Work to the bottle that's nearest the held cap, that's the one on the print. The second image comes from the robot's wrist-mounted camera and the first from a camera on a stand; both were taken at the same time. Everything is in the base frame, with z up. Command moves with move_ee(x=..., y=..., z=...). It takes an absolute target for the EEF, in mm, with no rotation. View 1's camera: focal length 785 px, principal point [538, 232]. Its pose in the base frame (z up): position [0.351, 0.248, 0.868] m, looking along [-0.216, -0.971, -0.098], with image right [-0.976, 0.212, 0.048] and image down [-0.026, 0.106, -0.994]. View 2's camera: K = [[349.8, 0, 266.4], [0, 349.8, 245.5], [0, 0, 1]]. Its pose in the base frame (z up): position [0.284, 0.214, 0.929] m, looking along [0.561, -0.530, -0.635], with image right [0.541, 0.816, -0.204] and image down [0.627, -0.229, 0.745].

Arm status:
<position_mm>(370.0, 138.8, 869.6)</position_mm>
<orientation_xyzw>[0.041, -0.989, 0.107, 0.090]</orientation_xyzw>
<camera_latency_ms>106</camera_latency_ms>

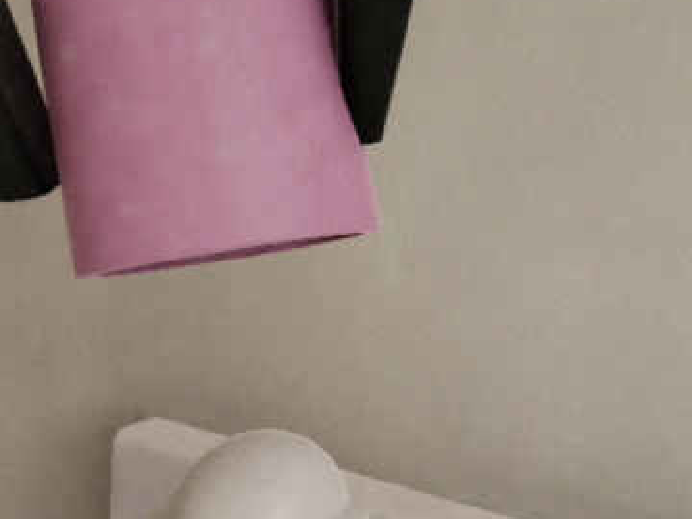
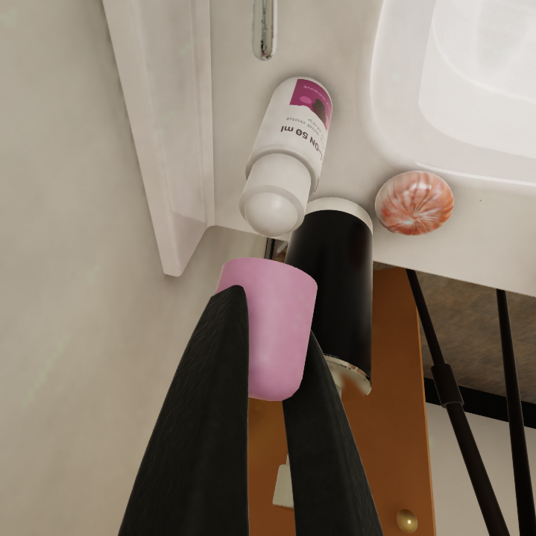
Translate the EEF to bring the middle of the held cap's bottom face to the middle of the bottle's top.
move_ee(x=367.6, y=132.2, z=842.9)
